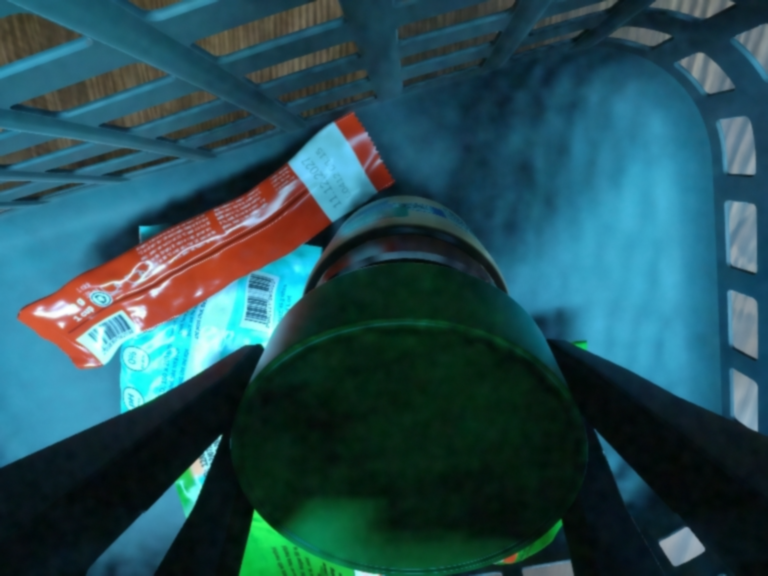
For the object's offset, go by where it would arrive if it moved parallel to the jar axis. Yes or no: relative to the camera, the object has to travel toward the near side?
Yes

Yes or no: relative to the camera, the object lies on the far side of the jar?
Yes

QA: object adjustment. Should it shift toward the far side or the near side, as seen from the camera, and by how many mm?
Near side, 1 mm

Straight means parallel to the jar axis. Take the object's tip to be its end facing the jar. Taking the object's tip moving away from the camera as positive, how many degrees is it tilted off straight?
-7°

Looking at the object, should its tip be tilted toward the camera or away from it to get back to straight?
away
